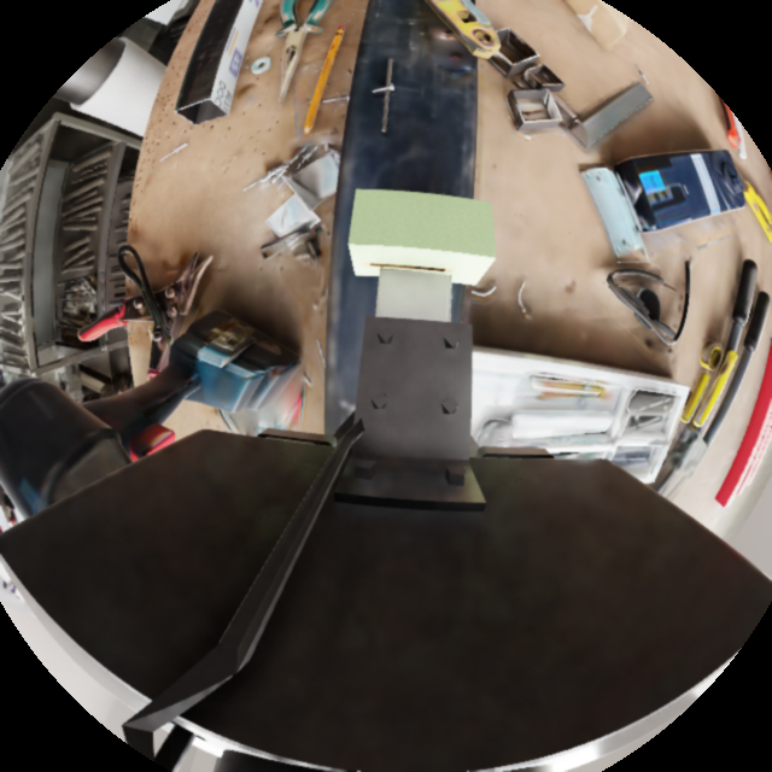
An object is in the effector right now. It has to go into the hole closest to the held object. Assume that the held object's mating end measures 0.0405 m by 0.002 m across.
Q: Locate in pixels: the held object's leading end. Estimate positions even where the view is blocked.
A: (415, 270)
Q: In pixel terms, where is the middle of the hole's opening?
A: (407, 266)
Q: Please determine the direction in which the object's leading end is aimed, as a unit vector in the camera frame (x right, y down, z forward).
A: [0.07, -1.00, 0.02]
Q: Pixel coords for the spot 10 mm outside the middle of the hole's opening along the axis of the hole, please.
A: (406, 283)
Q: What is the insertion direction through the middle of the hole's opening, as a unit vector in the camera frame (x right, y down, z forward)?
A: [0.07, -1.00, 0.06]
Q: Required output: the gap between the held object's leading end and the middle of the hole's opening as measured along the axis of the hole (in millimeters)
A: 1 mm
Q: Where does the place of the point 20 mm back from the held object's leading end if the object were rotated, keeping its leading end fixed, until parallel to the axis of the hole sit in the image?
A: (414, 303)
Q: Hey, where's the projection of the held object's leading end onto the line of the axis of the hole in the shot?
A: (407, 268)
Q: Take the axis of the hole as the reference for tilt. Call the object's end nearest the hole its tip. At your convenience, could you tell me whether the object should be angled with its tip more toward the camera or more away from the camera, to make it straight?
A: Away
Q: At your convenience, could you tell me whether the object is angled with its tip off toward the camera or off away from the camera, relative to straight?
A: Toward
